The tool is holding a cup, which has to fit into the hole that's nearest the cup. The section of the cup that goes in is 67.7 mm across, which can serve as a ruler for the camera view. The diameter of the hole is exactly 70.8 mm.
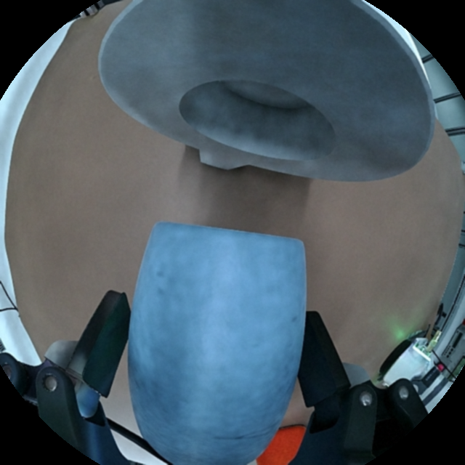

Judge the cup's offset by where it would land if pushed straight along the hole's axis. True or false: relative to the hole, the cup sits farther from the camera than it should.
False
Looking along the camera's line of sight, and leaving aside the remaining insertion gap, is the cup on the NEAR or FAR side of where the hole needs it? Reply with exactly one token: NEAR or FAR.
NEAR
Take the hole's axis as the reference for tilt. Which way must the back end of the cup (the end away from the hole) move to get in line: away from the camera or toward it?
Away from the camera
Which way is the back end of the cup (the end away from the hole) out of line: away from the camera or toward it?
Toward it
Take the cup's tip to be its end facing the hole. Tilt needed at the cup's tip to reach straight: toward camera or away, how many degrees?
Toward, 7.8°
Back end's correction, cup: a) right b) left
b
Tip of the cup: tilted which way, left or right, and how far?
7.4° to the left
